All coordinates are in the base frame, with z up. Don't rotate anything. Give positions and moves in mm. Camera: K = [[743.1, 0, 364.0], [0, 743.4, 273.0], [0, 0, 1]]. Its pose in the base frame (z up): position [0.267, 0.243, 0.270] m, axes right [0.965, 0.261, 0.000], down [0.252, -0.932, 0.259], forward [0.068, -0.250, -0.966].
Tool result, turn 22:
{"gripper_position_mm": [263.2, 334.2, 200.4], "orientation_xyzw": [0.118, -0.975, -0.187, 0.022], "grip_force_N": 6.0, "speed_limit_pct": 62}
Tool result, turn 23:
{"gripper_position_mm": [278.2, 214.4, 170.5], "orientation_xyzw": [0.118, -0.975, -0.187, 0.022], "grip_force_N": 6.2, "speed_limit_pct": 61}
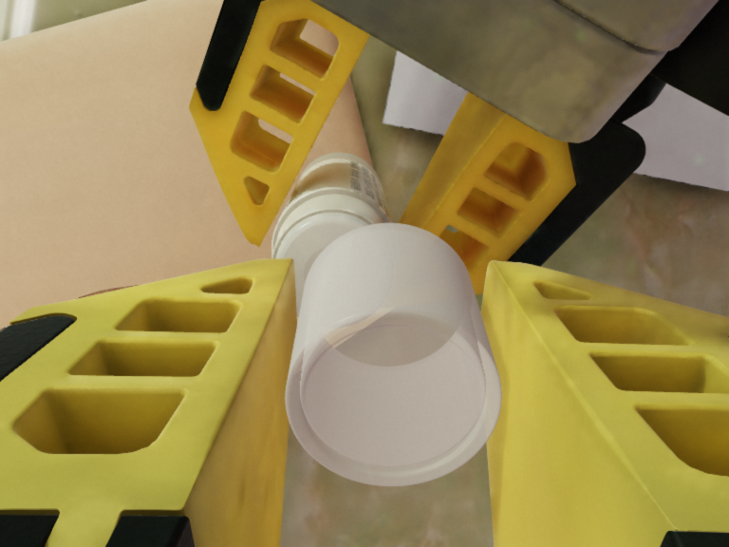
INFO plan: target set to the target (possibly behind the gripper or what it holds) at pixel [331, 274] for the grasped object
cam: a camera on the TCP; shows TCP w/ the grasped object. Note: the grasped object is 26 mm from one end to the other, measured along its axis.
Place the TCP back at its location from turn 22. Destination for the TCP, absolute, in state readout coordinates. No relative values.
[263.2, 334.2, 200.4]
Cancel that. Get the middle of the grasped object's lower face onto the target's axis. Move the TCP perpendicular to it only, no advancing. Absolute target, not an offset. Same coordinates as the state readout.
[269.5, 210.9, 170.5]
